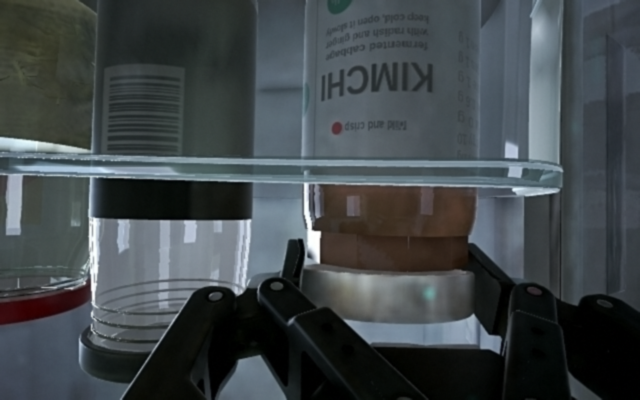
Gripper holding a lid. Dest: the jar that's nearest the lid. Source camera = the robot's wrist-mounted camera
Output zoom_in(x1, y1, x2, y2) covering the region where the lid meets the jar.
zoom_in(190, 100, 490, 400)
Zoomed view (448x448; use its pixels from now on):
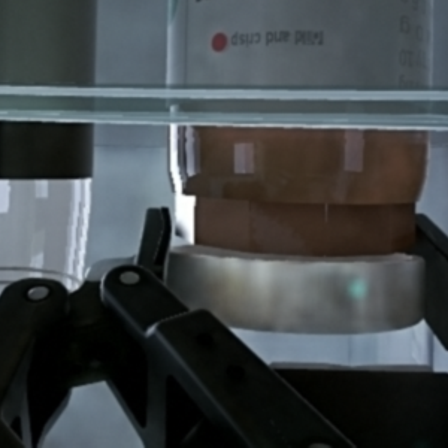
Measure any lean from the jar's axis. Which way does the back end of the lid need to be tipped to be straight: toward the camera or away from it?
The back end needs to be tipped away from the camera.
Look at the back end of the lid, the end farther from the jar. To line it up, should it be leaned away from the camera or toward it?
Away
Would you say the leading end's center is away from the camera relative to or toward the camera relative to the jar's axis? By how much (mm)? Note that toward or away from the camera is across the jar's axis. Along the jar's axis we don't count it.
Hard to tell from this view: somewhere between 4.0 mm toward and 10.0 mm away. I'd look again from closer, or from another side.
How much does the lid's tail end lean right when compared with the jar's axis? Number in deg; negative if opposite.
1
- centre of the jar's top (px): (290, 236)
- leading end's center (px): (286, 251)
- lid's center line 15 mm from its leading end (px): (286, 303)
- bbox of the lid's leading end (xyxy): [160, 243, 424, 263]
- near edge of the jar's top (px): (290, 256)
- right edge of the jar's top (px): (411, 242)
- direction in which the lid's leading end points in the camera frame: [0.03, -0.99, 0.12]
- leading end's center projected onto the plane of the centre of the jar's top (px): (286, 236)
